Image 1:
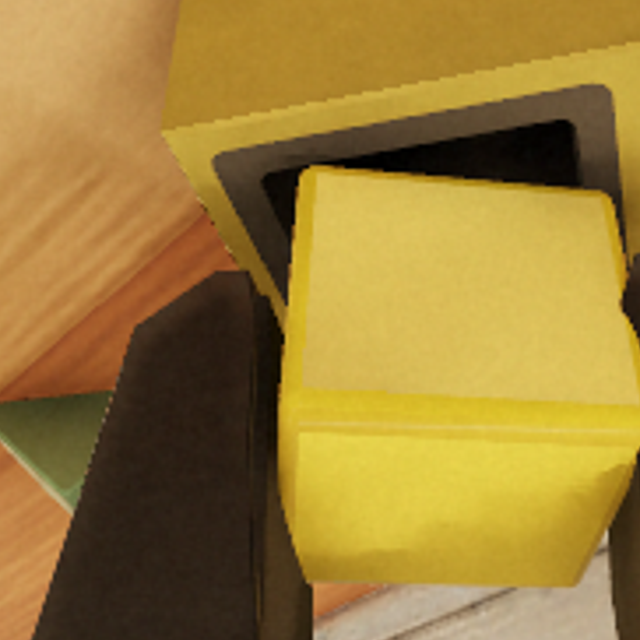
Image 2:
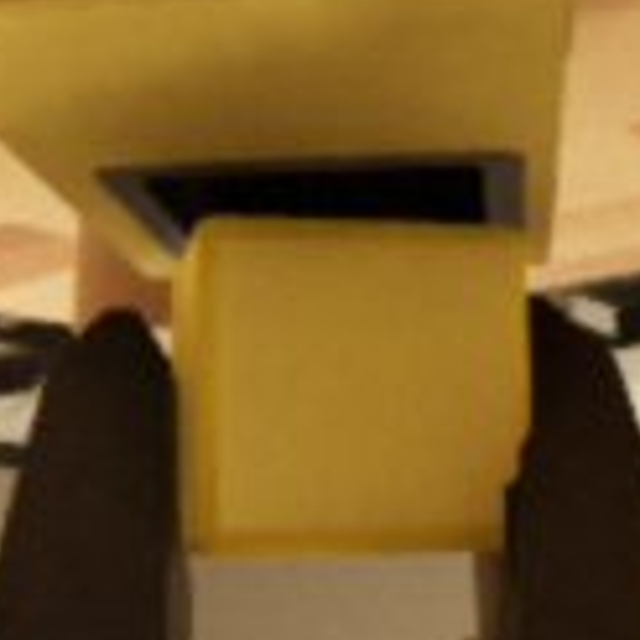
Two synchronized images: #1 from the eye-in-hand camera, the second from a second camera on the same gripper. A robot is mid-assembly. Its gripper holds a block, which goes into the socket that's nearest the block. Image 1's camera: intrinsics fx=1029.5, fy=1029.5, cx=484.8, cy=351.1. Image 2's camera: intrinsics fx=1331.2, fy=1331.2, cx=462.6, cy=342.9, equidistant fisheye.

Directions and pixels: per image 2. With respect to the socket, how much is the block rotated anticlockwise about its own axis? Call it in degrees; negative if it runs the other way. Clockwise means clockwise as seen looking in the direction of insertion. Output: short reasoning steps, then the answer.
Across its leading end, its midline runs from (182, 244) to (479, 252)
Matched to the socket, that would run from (186, 255) to (487, 242)
So it's rolled about 19° clockwise
Final answer: -19

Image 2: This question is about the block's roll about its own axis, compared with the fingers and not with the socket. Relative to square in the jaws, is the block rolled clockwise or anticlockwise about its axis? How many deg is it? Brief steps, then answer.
Across its leading end, its midline runs from (182, 244) to (479, 252)
Square in the fingers, that would run from (182, 250) to (485, 247)
So it's rolled about 10° clockwise
Final answer: Clockwise, 10°

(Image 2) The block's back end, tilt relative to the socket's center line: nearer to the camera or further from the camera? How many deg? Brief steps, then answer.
If it were straight, the block would be seen about 75° from end-on
It's seen about 78° from end-on
Its back end leans 78 - 75 = 3° further from the camera, so its leading end points nearer to the camera
Final answer: Further, 3°

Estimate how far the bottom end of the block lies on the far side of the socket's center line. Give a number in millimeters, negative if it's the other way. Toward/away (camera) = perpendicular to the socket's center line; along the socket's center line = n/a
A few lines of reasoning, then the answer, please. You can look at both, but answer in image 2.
Image 2: leading end at (334, 248), socket at (329, 218)
Image 1: leading end at (441, 273), socket at (444, 248)
Let g be the gap along the axis, d the offset away from image 2's camera, and s the offset to the right in image 2
s ≈ 0.5 mm
In image 2 it looks 2.9 mm out along the axis: 0.96 g + 0.28 d = 2.9
In image 1 it looks 2.6 mm out along the axis: 0.75 g - 0.66 d + 0.02 s = 2.6
Solving: g = 3.1 mm, d = -0.4 mm
Final answer: -0.4

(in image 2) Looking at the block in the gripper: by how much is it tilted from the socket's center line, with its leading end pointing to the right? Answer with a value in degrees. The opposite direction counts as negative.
-1
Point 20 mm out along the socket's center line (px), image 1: (455, 406)
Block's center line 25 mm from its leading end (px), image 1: (449, 476)
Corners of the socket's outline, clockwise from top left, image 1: (255, 174), (575, 116), (600, 309), (343, 351)
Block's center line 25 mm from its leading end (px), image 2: (339, 506)
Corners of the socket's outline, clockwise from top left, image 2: (137, 179), (482, 164), (489, 252), (209, 262)
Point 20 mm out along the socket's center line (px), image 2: (329, 420)
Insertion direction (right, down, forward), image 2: [-0.02, -0.98, 0.19]
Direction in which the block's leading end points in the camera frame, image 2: [-0.03, -0.99, 0.13]
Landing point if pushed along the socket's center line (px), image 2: (334, 217)
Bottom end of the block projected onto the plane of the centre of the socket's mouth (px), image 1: (440, 250)
